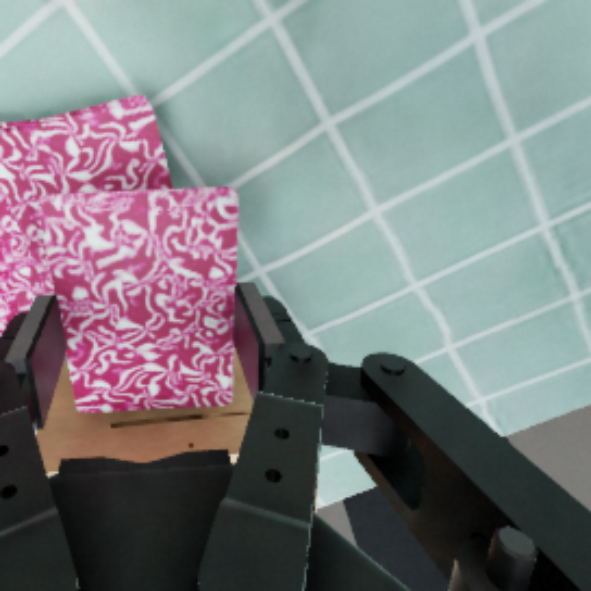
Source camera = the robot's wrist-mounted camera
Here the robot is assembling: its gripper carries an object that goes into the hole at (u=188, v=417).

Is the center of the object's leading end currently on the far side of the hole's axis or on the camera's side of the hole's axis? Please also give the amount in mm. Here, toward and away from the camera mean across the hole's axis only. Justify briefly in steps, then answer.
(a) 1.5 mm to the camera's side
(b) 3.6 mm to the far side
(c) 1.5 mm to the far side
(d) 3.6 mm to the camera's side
Leading end at (154, 409), hole at (188, 417)
Gap along the axis ≈ 3.0 mm
Pushed straight in, it lands at (155, 414)
Its miss has a component of 8.2 px away from the camera
Scale that way ≈ 2.27 px/mm
Offset = 8.2 / 2.27 = 3.6 mm
Answer: b

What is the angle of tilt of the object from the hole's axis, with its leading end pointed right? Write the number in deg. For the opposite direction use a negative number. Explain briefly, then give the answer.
Leading end at (154, 409)
50 mm back along its center line: (145, 297)
If it were straight, that would be at (134, 299)
The difference has a component of 11.3 px right
At about 3.19 px/mm, that's 11.3 / 3.19 = 3.5 mm
Its tail end leans asin(3.5 / 50) = 4° that way, so its leading end points left
Answer: -4

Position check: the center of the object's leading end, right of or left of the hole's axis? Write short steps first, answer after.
Leading end at (154, 409), hole at (188, 417)
Gap along the axis ≈ 3.0 mm
Pushed straight in, it lands at (155, 414)
Its miss has a component of 31.4 px left
Scale that way ≈ 2.74 px/mm
Offset = 31.4 / 2.74 = 11.5 mm
Answer: Left
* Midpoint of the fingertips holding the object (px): (147, 317)
